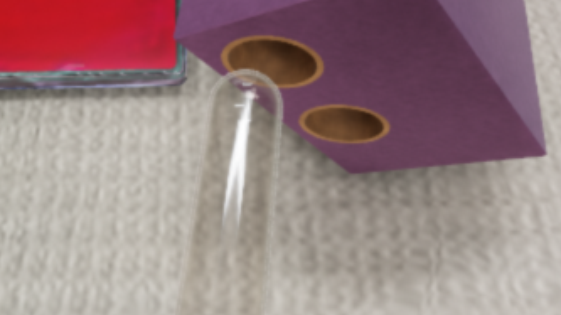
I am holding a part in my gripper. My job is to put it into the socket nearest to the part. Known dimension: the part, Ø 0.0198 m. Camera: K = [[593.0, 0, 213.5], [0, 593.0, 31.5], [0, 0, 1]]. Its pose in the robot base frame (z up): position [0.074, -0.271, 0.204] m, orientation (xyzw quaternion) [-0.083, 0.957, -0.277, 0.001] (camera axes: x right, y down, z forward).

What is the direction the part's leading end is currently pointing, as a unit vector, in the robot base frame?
[0.02, -1.00, -0.01]
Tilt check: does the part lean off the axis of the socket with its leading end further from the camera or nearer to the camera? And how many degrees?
0 deg
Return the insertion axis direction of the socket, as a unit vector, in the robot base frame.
[0.00, -1.00, 0.00]
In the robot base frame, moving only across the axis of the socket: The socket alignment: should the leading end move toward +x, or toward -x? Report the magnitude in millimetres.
-x, 5.8 mm
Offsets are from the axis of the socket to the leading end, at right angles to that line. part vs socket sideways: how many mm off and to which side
5.8 mm, left
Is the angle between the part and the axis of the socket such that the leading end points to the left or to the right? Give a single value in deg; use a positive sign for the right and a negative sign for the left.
-1
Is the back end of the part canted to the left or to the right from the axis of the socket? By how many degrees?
right, 1 deg
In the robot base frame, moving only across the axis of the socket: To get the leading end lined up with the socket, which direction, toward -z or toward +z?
-z
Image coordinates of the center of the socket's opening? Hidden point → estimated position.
(271, 63)
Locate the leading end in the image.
(249, 74)
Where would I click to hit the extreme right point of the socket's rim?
(316, 69)
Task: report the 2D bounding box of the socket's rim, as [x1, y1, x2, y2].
[227, 39, 317, 85]
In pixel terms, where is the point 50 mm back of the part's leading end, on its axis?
(225, 264)
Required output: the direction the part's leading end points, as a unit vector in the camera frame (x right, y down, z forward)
[0.14, -0.83, 0.54]
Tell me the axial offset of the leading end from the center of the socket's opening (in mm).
5.4 mm
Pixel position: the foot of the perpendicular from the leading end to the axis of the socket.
(269, 80)
